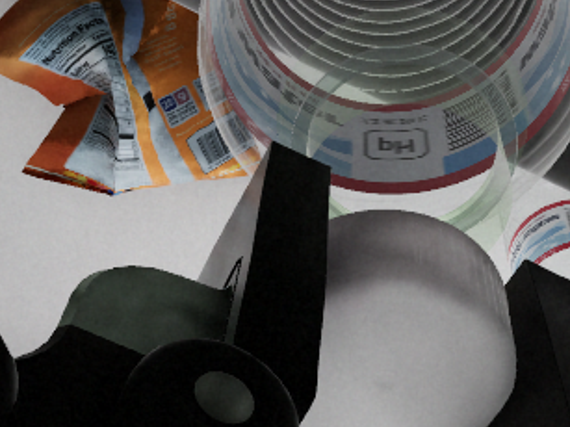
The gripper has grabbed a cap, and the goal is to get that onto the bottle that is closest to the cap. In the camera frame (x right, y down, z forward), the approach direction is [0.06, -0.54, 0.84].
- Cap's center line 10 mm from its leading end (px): [384, 373]
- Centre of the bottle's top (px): [403, 155]
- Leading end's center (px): [383, 314]
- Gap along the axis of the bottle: 19.9 mm
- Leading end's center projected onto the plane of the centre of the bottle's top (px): [382, 220]

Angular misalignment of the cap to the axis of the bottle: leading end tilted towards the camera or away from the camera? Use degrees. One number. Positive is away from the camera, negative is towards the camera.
0

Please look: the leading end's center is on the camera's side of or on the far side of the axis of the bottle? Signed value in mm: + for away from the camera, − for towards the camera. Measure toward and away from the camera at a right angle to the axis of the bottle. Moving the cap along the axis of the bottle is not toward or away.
9.3

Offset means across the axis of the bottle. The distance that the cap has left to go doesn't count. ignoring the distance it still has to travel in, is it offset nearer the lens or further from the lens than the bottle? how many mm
further from the lens, 9.3 mm
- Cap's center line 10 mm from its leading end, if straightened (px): [383, 373]
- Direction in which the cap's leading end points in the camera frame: [0.05, -0.54, 0.84]
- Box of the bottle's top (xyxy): [290, 47, 519, 250]

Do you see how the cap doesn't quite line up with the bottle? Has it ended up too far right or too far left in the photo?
It's ended up too far left.

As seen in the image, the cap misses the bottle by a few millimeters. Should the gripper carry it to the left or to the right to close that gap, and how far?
To the right, 2.8 mm
